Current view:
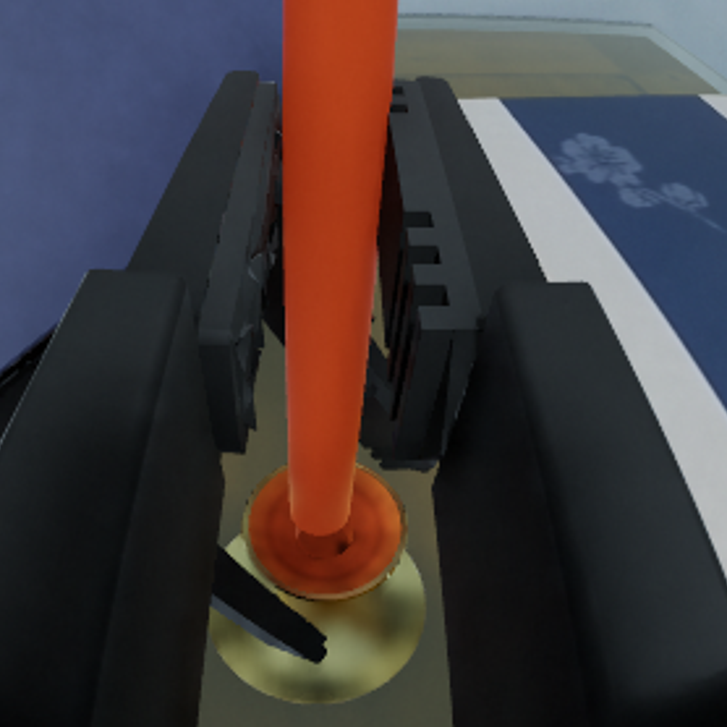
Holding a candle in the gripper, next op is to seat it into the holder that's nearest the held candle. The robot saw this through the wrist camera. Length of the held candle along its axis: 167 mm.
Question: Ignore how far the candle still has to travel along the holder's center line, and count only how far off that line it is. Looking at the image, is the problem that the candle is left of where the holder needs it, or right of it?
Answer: It's left of it.
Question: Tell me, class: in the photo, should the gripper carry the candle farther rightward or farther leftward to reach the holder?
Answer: It should carry it farther rightward.
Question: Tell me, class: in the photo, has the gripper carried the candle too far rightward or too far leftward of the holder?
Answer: It has carried it too far leftward.
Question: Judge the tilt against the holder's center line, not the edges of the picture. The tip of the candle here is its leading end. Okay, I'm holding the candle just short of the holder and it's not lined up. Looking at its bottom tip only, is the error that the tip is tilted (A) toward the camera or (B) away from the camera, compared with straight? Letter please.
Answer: A
